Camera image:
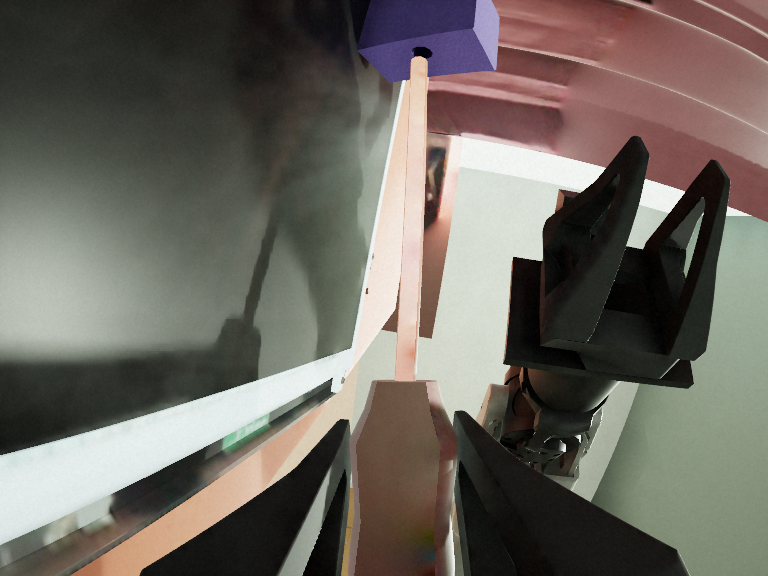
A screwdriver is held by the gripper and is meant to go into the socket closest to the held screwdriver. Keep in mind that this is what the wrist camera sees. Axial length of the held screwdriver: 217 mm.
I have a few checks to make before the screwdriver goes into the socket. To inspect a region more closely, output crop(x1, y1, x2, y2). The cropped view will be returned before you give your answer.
crop(380, 20, 480, 120)
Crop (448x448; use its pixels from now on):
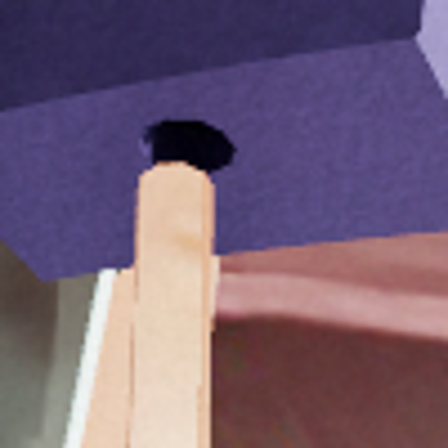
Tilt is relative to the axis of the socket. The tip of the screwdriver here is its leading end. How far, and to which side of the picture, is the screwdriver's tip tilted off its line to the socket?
7.6° to the left
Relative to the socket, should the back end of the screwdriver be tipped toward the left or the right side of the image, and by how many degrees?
Toward the left side, 7.6 degrees
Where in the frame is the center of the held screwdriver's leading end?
[174, 186]
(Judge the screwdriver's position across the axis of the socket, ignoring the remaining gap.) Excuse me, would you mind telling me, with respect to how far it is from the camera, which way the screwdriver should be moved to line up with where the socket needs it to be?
Farther from the camera
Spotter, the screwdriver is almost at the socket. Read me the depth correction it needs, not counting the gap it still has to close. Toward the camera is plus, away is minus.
-4 mm
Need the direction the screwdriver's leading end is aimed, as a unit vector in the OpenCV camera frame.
[0.04, -0.98, 0.18]
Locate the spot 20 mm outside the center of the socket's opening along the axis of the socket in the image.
[151, 339]
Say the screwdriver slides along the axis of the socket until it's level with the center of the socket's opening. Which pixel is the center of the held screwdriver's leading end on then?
[186, 122]
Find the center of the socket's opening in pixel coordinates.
[186, 147]
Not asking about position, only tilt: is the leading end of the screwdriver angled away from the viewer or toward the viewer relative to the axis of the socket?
Away
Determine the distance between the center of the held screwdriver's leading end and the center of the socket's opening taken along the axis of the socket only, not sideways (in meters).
0.007
